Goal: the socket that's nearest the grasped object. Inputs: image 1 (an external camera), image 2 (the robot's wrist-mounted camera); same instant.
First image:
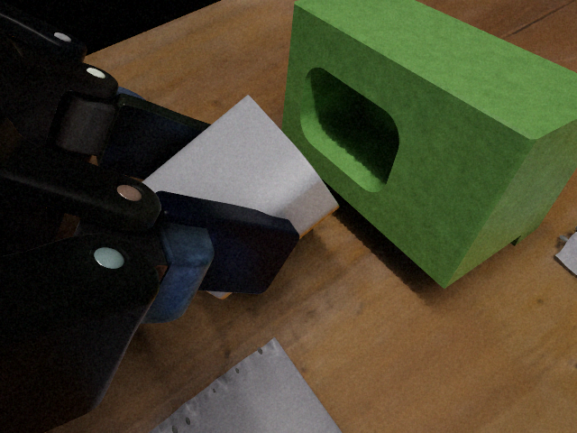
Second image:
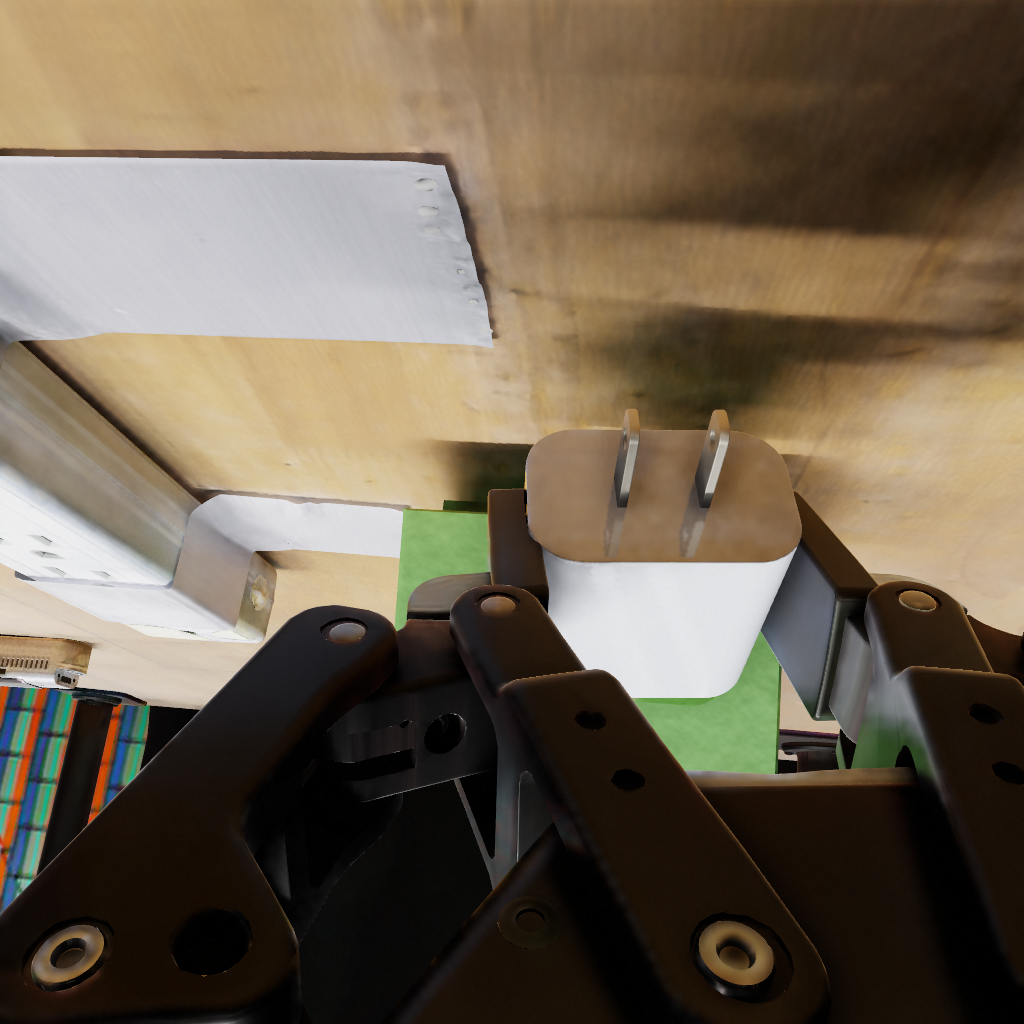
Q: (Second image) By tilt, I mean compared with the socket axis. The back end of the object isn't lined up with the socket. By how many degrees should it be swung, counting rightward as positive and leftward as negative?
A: -8°
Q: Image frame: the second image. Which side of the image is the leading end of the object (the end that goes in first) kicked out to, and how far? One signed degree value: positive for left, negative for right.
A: 8°
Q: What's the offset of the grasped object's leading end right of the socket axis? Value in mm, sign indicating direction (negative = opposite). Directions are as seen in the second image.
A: 0
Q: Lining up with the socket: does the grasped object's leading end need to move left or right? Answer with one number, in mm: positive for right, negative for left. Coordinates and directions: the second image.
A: 0
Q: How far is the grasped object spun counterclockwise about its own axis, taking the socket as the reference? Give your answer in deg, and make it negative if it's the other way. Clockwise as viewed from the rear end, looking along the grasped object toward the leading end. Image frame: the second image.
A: 6
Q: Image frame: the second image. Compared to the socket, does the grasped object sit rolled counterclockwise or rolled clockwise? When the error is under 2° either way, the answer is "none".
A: counterclockwise
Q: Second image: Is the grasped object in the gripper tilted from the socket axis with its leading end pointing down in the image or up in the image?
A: down
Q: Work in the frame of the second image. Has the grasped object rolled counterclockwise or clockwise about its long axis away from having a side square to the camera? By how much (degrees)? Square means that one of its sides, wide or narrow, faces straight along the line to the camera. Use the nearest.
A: counterclockwise, 17°
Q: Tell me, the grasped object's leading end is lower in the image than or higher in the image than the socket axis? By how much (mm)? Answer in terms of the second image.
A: 0 mm
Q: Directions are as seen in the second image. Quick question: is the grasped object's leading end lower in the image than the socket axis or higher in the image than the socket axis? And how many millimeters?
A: 0 mm
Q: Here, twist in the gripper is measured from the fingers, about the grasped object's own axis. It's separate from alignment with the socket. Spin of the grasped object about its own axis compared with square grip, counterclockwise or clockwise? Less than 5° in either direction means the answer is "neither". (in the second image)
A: neither
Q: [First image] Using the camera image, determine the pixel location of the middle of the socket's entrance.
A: [343, 129]
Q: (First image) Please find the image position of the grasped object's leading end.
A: [292, 149]
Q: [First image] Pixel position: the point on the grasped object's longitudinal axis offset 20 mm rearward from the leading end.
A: [238, 192]
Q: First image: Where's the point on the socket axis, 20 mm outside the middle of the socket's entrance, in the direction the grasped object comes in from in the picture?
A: [291, 147]
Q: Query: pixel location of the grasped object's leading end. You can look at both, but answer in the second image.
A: [627, 633]
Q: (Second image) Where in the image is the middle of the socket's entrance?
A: [629, 633]
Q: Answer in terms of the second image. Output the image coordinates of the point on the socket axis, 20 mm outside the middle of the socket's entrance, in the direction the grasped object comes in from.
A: [628, 636]
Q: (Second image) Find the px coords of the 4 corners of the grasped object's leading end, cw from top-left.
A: [516, 574], [725, 575], [749, 698], [519, 698]
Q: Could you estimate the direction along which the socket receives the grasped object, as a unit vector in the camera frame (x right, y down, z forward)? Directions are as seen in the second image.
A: [0.13, 0.10, 0.99]
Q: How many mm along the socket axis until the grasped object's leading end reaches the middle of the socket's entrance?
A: 20 mm
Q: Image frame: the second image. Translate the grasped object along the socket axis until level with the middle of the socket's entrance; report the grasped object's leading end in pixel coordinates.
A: [628, 631]
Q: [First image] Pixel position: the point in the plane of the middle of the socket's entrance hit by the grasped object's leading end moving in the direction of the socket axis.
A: [343, 131]
